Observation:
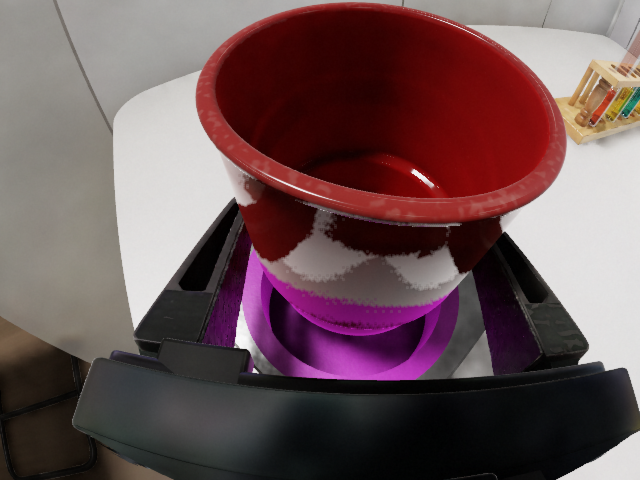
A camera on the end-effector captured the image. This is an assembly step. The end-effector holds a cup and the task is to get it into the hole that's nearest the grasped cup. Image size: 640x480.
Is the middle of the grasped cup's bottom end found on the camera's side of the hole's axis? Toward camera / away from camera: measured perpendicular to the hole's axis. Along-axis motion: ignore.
No
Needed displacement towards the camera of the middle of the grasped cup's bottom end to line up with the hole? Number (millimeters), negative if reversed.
+10.5
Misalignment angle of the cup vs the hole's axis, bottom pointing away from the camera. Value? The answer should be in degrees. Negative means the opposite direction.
+2
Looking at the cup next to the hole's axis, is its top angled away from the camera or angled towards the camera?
Towards
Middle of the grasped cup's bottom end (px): (357, 256)
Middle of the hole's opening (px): (352, 284)
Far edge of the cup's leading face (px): (368, 193)
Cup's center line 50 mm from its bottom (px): (371, 175)
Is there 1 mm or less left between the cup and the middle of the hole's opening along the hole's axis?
No
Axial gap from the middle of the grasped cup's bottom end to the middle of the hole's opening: 5.7 mm
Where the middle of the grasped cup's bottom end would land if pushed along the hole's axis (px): (355, 262)
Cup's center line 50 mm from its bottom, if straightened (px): (371, 171)
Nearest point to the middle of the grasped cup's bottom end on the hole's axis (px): (354, 278)
